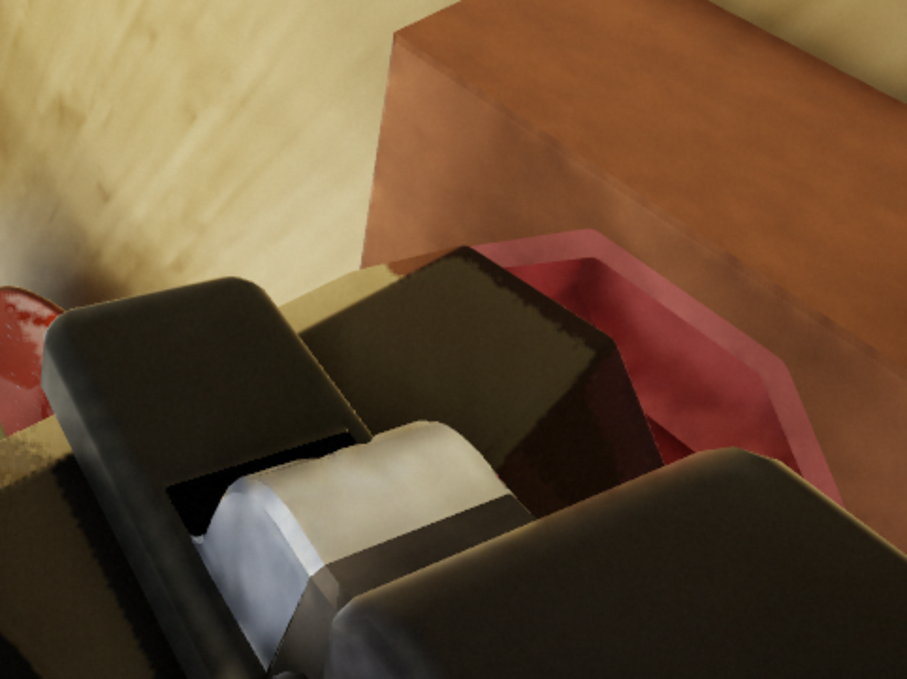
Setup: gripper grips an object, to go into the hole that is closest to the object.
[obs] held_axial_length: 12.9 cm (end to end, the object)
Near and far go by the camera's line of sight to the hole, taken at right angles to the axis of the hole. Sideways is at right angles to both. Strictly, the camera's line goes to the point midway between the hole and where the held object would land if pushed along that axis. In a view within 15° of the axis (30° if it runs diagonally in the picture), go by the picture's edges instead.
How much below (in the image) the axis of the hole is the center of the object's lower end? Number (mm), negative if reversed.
-12.6
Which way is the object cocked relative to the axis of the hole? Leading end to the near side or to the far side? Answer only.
Far side
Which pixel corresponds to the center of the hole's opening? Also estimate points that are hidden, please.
x=611, y=448
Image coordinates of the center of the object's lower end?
x=480, y=431
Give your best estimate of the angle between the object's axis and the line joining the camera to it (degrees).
46
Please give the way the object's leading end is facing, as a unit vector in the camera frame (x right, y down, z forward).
[0.65, -0.36, 0.67]
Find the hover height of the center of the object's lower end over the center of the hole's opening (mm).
17.7
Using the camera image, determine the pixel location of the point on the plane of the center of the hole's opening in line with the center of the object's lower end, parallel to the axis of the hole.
x=565, y=364
